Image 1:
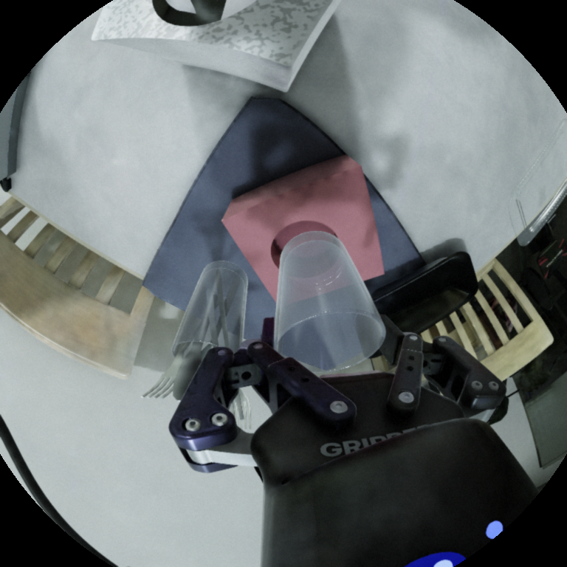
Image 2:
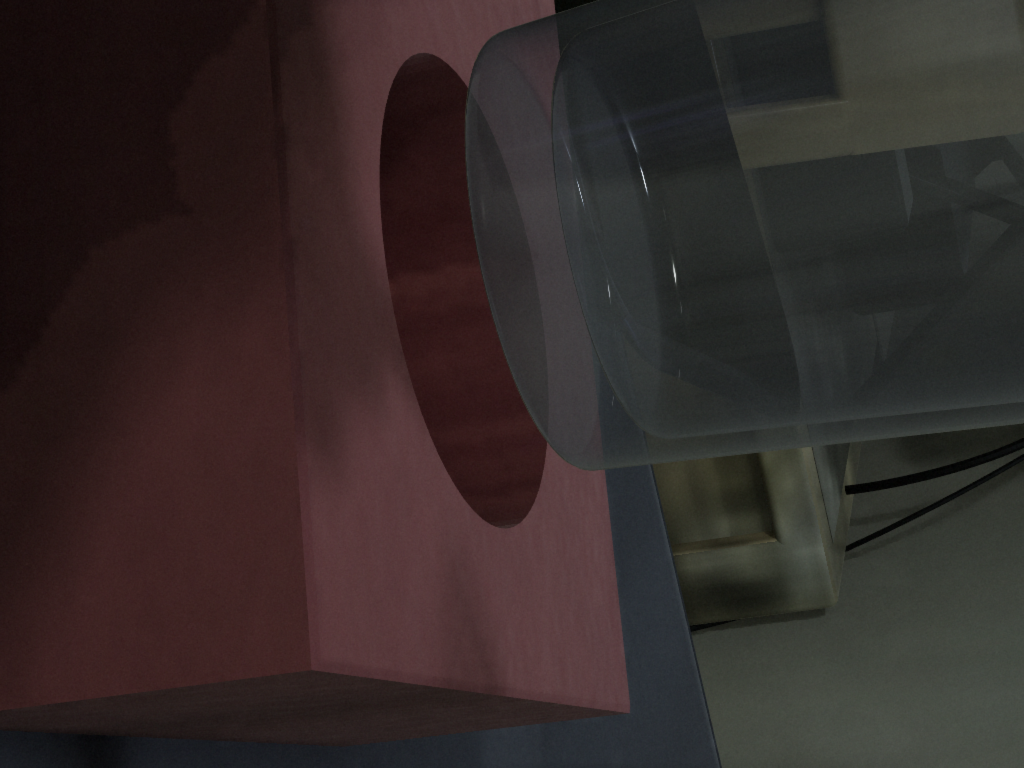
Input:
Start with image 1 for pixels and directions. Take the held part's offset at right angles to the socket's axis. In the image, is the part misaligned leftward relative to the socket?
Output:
No
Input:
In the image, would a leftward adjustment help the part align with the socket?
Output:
Yes
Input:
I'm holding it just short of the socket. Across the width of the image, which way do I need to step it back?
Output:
To the left.
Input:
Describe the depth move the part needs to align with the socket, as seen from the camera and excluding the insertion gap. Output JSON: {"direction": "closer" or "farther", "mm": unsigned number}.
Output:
{"direction": "closer", "mm": 4.1}
